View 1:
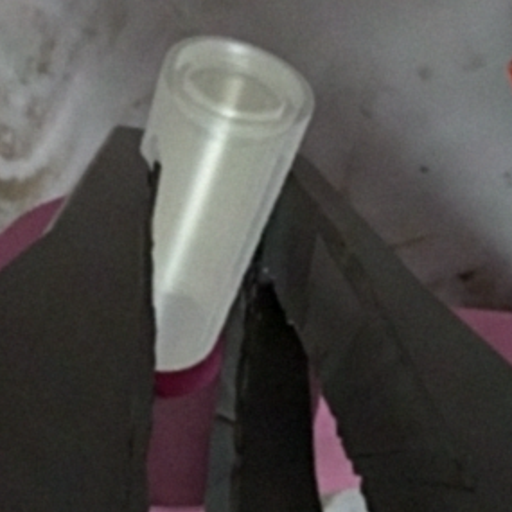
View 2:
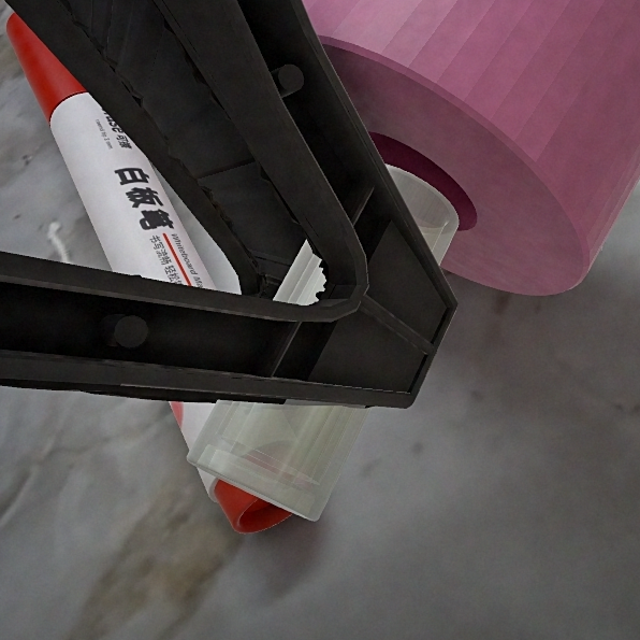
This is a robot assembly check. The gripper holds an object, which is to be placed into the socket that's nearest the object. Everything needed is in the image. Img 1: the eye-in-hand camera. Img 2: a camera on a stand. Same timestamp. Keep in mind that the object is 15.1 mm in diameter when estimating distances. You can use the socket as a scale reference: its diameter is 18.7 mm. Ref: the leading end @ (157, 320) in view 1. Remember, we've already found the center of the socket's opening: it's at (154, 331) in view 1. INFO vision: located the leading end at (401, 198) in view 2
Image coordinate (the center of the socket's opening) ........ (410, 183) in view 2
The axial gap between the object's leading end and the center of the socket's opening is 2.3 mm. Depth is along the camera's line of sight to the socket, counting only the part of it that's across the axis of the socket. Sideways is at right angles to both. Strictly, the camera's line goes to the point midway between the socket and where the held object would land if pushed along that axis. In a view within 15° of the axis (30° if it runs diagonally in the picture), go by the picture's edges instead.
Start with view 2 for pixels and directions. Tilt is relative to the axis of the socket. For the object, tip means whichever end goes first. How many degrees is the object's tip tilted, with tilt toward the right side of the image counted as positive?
-6°
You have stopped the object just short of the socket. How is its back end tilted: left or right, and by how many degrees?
Right, 6°
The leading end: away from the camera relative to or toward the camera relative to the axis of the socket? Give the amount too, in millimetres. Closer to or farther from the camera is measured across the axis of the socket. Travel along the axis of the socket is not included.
0.3 mm toward
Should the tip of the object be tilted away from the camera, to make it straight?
No
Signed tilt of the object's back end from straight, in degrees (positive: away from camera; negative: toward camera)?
-3°
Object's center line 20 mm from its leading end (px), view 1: (197, 204)
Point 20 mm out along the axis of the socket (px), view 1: (210, 233)
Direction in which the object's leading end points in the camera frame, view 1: [-0.15, 0.69, 0.71]
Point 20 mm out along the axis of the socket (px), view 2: (316, 320)
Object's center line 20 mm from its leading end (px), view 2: (324, 347)
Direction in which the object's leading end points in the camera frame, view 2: [0.39, -0.82, 0.41]
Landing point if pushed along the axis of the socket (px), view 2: (412, 183)
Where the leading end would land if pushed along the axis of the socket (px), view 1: (151, 330)
